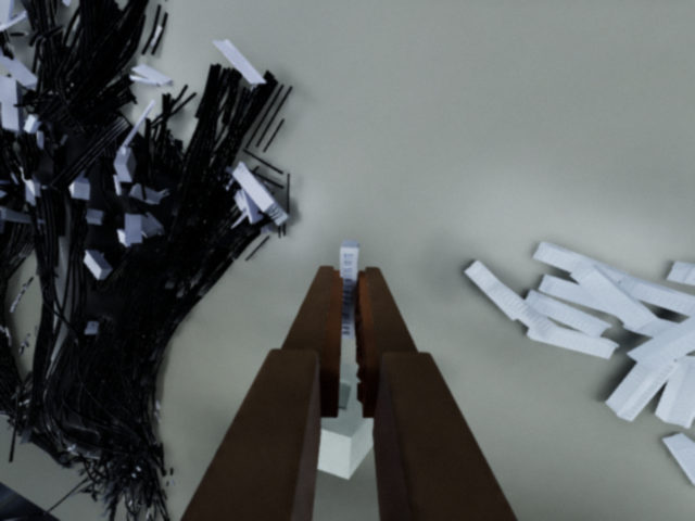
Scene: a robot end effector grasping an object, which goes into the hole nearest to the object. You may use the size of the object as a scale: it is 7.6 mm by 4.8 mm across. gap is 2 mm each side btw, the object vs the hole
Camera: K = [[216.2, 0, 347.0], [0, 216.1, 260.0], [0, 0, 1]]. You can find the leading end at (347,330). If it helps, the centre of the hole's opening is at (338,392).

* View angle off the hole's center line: 33°
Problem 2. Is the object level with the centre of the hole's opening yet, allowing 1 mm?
No
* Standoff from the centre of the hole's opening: 33.0 mm
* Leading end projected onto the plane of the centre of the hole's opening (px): (345,393)
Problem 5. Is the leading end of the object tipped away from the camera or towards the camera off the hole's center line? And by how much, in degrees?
1° towards
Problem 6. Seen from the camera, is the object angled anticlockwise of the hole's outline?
Yes
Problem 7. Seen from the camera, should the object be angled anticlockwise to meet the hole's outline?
No
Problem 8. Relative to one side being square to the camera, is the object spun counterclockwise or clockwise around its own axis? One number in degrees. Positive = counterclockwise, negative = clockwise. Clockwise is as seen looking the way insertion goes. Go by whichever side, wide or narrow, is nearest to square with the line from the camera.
-5
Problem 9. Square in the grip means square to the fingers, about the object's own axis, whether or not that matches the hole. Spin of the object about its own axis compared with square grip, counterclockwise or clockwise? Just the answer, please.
Clockwise
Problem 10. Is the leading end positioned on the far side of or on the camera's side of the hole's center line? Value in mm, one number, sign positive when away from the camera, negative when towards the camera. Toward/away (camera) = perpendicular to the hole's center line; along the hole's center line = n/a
-0.5
